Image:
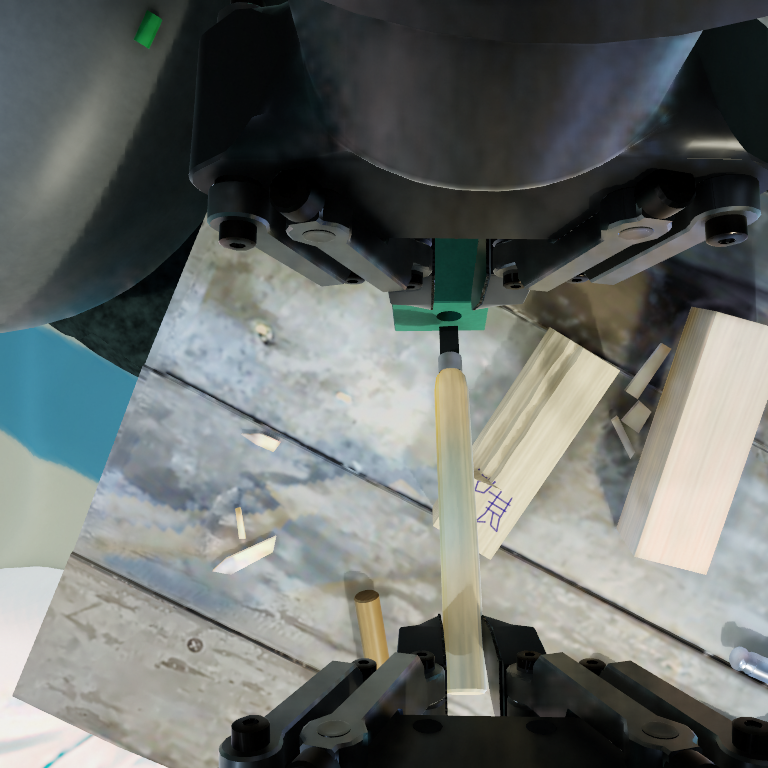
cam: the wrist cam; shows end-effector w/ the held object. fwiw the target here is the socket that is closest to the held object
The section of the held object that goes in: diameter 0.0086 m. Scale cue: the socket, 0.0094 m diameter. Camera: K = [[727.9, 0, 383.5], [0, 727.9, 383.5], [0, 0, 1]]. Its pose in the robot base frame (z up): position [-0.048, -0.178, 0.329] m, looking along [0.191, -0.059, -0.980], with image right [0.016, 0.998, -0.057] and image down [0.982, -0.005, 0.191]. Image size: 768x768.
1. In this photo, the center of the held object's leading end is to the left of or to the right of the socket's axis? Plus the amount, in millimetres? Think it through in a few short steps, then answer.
Leading end at [448, 325], socket at [448, 316]
Gap along the axis ≈ 1.7 mm
Pushed straight in, it lands at [448, 321]
Its miss has a component of 0.7 px to the left
Scale that way ≈ 2.71 px/mm
Offset = 0.7 / 2.71 = 0.3 mm
=> 0.3 mm left
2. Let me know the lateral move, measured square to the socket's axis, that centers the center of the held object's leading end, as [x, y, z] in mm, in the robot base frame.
[-2.3, 0.1, 4.0]
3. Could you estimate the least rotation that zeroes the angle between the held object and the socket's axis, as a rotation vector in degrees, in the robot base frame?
[1, 9, -1]
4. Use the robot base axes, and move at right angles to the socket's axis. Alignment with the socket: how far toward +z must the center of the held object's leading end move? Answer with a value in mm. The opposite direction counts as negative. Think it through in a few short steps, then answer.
Move to the right ≈ 0.3 mm, along [-0.02, 1.00, 0.03]
Move further from the camera ≈ -4.7 mm, along [0.50, 0.03, -0.87]
z: 0.3 × 0.03 + -4.7 × -0.87 = 4.1 mm
=> +4.1
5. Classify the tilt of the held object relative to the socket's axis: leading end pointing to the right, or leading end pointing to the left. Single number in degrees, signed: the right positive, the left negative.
-2
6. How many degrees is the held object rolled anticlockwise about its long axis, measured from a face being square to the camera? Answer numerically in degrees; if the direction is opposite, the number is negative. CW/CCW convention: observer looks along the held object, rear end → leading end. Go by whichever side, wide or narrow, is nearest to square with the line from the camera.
-1
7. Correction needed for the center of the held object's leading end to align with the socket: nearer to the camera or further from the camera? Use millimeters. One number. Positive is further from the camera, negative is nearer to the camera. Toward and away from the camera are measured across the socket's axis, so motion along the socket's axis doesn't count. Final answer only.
-4.7
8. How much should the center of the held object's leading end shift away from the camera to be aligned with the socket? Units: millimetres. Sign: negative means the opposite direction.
-4.7
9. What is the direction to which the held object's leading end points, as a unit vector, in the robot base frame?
[-0.78, -0.02, -0.63]
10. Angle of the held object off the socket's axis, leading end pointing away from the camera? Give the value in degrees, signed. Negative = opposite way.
+9
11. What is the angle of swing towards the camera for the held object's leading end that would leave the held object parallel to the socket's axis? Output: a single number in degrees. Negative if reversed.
+9
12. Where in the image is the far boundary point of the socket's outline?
[449, 321]
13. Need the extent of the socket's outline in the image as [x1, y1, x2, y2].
[436, 310, 461, 321]
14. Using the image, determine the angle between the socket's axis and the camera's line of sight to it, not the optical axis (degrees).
66
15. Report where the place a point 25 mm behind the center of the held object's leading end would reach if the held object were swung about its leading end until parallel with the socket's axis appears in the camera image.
[449, 389]
